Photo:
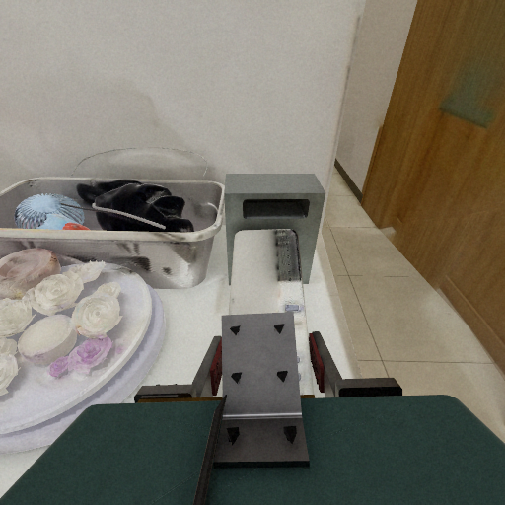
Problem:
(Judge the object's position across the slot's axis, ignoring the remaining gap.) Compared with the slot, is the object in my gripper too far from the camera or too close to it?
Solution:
It's too far from the camera.
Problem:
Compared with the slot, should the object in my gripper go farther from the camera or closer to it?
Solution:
It should go closer to the camera.
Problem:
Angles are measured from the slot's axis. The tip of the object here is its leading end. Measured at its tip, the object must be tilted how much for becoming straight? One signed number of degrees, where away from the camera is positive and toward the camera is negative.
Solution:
+20.1°
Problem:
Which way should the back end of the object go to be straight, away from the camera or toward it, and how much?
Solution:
Toward the camera, 20.1 degrees.
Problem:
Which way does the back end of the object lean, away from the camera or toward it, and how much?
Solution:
Away from the camera, 20.1 degrees.
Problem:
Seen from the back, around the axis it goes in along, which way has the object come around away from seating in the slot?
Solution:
Counterclockwise
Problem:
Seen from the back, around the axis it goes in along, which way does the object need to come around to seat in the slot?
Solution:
Clockwise
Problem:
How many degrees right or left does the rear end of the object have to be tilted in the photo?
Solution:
7.2° right.
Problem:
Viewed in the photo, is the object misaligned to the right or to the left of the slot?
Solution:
Left
